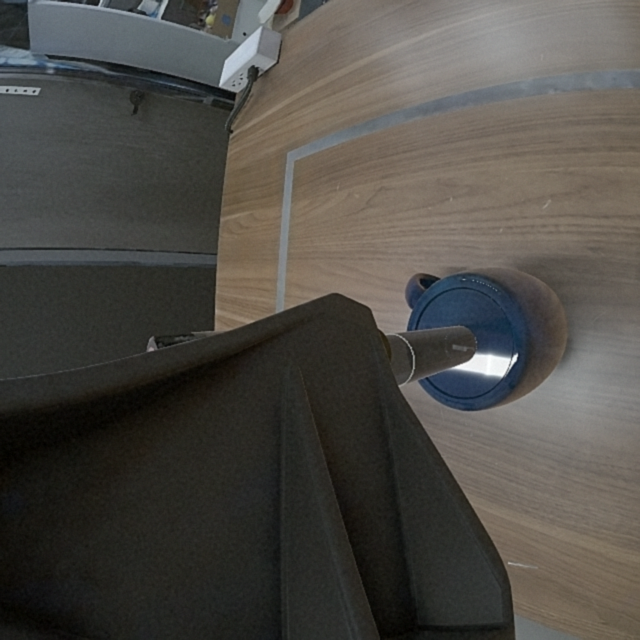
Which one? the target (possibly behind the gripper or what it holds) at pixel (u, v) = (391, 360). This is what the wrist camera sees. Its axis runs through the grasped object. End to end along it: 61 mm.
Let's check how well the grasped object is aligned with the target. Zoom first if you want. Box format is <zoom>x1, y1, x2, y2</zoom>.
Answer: <zoom>300, 260, 460, 420</zoom>
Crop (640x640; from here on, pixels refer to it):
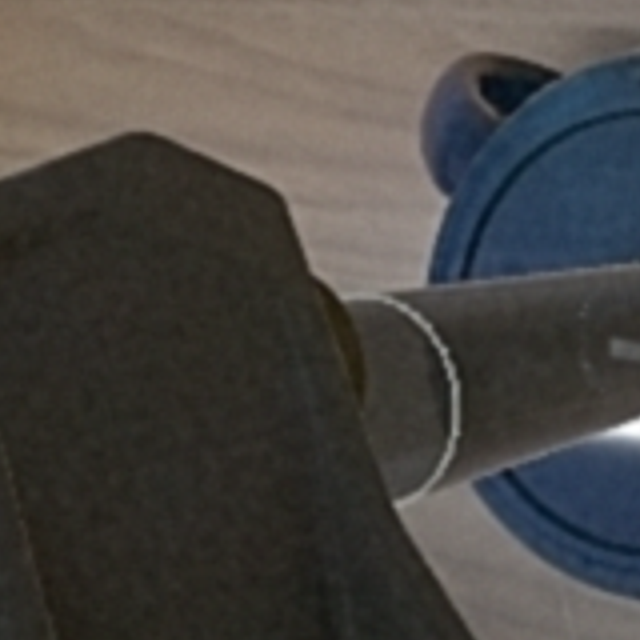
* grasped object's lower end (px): (282, 371)
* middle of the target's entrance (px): (365, 402)
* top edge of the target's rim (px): (345, 300)
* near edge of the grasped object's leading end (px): (368, 352)
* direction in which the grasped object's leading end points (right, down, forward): [0.75, -0.04, 0.66]
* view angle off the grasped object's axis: 40.5 deg
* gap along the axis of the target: 17.4 mm
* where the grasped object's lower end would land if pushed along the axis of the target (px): (416, 347)
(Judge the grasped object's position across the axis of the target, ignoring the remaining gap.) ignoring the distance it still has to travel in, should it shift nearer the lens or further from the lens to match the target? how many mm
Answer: further from the lens, 6.3 mm
